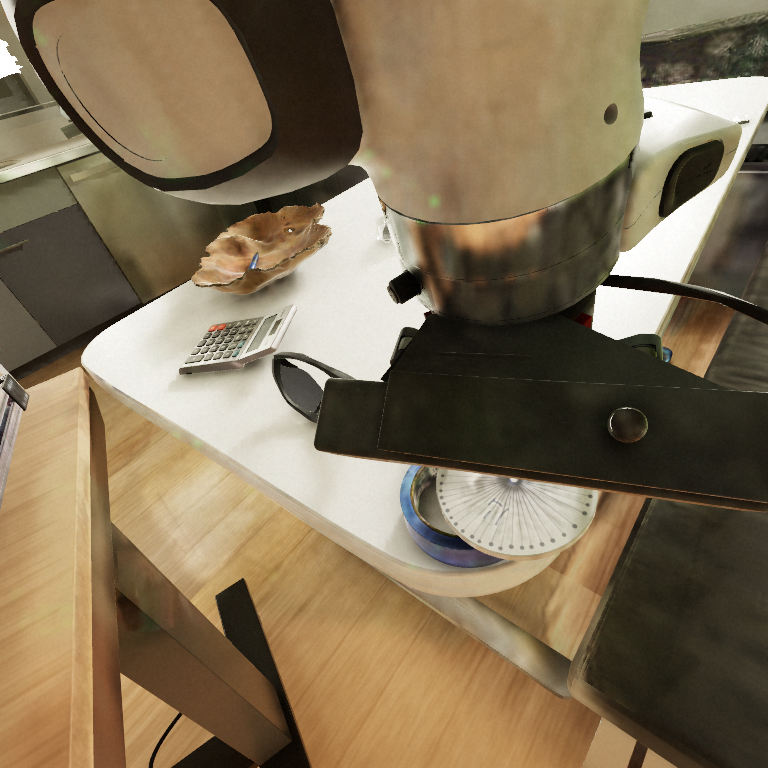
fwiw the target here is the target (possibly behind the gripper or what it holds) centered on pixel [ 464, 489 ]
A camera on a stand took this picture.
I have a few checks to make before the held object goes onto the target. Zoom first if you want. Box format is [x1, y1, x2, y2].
[320, 330, 690, 700]
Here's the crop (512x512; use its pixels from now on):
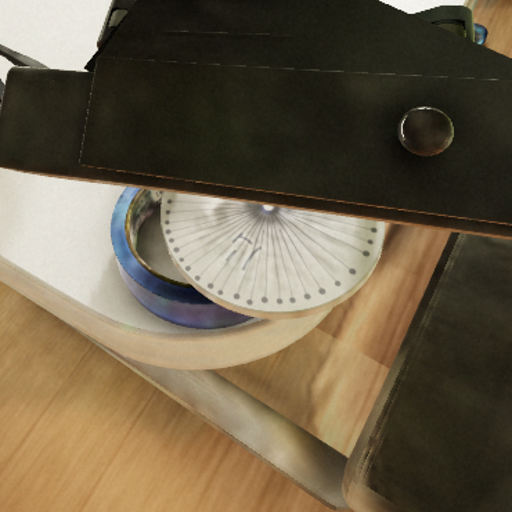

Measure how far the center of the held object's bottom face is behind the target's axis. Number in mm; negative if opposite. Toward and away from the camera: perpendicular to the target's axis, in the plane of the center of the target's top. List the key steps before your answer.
Leading end at [267, 216], target at [199, 220]
Gap along the axis ≈ 13.3 mm
Pushed straight on, it lands at [267, 232]
Its miss has a component of 14.1 px toward the viewer
Scale that way ≈ 1.64 px/mm
Offset = 14.1 / 1.64 = 8.6 mm
So: -8.6

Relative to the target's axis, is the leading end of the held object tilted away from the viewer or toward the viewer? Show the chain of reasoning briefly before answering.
If it were straight, the held object would be seen about 36° from end-on
It's seen about 31° from end-on
Its rear end leans 36 - 31 = 5° toward the viewer, so its leading end points away from the viewer
So: Away

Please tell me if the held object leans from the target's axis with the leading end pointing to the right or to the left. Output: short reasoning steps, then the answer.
Leading end at [267, 216]
10 mm back along its center line: [266, 205]
If it were straight, that would be at [266, 203]
The difference has a component of 0.6 px to the left
At about 2.16 px/mm, that's 0.6 / 2.16 = 0.3 mm
Its rear end leans asin(0.3 / 10) = 2° that way, so its leading end points to the right
So: Right
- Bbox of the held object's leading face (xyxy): [162, 134, 383, 320]
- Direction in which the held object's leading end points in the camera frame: [0.24, 0.70, 0.68]
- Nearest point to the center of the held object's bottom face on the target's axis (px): [197, 204]
